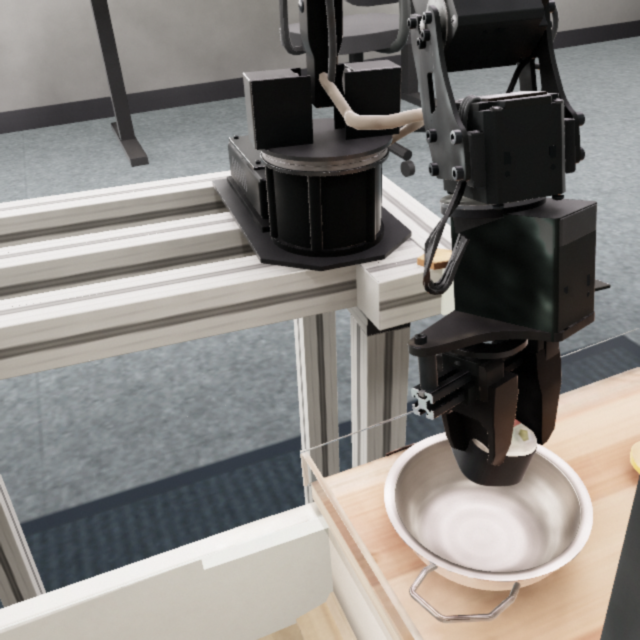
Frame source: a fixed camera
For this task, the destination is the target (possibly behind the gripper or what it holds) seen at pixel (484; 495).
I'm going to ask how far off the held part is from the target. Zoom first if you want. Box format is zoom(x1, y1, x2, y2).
zoom(310, 310, 640, 640)
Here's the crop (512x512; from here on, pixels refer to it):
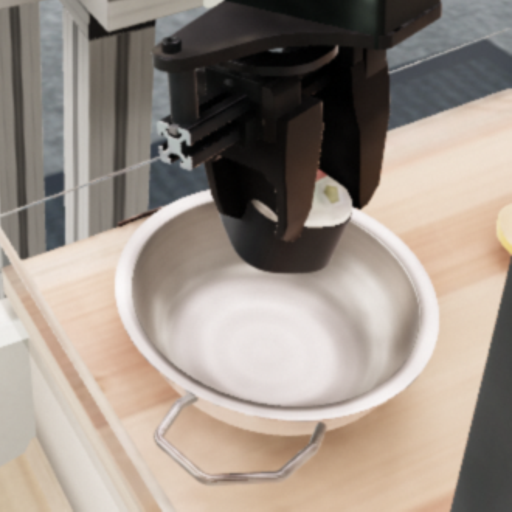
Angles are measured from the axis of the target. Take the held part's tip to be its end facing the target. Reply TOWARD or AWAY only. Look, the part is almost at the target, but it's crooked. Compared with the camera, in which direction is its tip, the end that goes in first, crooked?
AWAY
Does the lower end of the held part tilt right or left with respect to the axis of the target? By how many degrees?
left, 12°
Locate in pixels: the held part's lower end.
[273, 231]
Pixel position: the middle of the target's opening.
[270, 287]
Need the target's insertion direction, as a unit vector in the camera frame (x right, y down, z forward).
[0.06, 0.85, 0.52]
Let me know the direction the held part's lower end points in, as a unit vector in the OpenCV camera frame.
[-0.12, 0.80, 0.59]
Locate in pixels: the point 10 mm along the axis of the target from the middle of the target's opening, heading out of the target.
[272, 263]
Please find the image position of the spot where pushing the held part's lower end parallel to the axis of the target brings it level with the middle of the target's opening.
[269, 288]
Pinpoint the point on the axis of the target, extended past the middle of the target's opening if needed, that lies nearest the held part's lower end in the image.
[275, 231]
